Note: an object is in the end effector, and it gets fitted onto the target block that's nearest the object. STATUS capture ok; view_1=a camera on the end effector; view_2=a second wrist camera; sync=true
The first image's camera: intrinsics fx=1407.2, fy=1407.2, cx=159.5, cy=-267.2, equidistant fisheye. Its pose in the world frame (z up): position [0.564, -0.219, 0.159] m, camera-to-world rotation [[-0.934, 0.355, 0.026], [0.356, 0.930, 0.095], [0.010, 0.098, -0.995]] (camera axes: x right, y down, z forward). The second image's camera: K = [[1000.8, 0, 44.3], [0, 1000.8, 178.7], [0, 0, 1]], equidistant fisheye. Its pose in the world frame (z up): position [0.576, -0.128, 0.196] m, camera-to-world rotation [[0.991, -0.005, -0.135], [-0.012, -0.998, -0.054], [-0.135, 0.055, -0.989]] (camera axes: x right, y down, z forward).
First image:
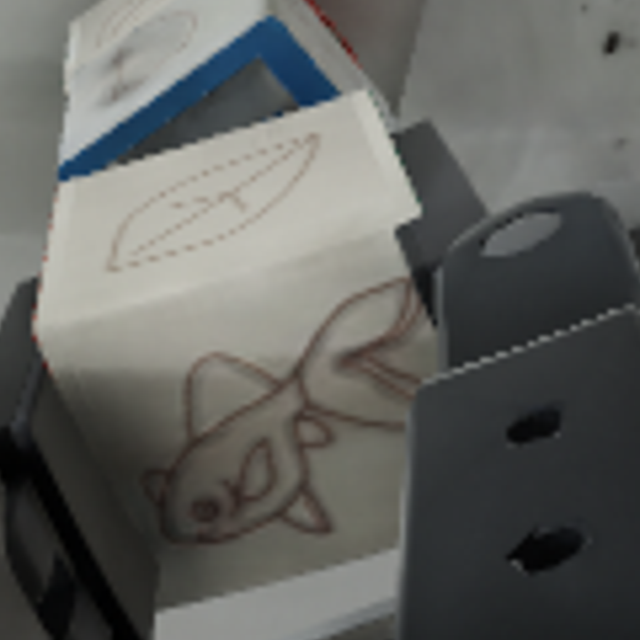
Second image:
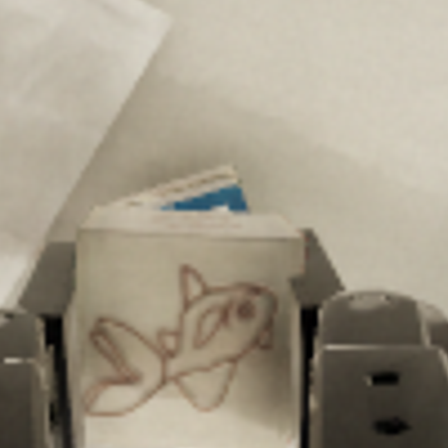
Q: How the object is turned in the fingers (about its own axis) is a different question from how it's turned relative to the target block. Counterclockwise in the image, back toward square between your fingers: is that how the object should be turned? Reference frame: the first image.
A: Yes

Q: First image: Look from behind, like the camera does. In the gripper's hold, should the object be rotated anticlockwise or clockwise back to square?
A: It should be rotated anticlockwise by 6 degrees.

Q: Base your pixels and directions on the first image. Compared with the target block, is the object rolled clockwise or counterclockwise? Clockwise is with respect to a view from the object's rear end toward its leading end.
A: clockwise

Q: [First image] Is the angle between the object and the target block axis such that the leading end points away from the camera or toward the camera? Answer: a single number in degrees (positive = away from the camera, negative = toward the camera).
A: 1

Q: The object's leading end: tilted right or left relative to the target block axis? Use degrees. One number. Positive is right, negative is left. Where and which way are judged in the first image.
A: 1

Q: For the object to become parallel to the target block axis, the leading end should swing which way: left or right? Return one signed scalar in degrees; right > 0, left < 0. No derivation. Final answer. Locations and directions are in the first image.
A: -1
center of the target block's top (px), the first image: [244, 192]
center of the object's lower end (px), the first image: [258, 269]
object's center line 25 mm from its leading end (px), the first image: [277, 405]
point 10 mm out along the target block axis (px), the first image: [251, 232]
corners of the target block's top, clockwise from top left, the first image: [49, 173], [275, 9], [434, 206], [215, 357]
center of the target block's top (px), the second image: [184, 285]
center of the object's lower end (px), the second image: [184, 301]
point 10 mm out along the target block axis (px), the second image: [184, 294]
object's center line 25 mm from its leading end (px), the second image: [185, 337]
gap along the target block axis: 17.9 mm
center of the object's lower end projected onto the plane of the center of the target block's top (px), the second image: [184, 284]
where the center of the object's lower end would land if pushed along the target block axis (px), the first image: [245, 194]
